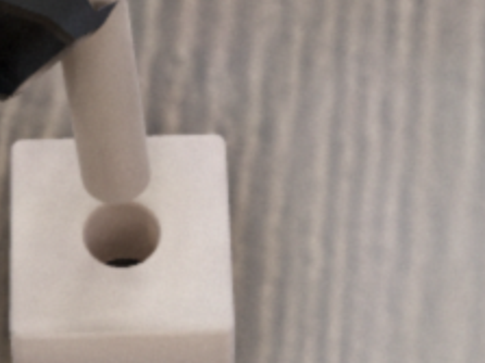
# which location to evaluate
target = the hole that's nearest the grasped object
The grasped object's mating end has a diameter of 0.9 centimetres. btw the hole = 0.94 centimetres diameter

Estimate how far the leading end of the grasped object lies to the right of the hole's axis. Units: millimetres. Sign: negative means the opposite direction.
-0.4
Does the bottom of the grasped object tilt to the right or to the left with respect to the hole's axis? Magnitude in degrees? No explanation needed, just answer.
3° right
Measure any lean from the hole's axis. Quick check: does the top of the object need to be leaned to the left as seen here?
No.
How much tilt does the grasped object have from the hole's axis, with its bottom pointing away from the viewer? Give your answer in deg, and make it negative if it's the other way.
-2
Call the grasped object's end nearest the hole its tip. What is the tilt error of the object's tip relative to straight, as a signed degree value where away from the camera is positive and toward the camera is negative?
-2°
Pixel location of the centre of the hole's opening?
(121, 232)
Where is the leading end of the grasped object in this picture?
(116, 175)
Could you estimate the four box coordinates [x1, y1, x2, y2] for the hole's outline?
[83, 199, 160, 265]
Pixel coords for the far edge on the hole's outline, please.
(120, 199)
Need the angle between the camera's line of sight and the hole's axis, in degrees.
31
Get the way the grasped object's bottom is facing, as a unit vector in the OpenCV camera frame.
[0.02, 0.52, 0.85]
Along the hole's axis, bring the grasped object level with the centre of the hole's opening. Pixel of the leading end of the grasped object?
(118, 233)
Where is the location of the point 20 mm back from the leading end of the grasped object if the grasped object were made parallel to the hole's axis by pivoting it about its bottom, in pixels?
(112, 89)
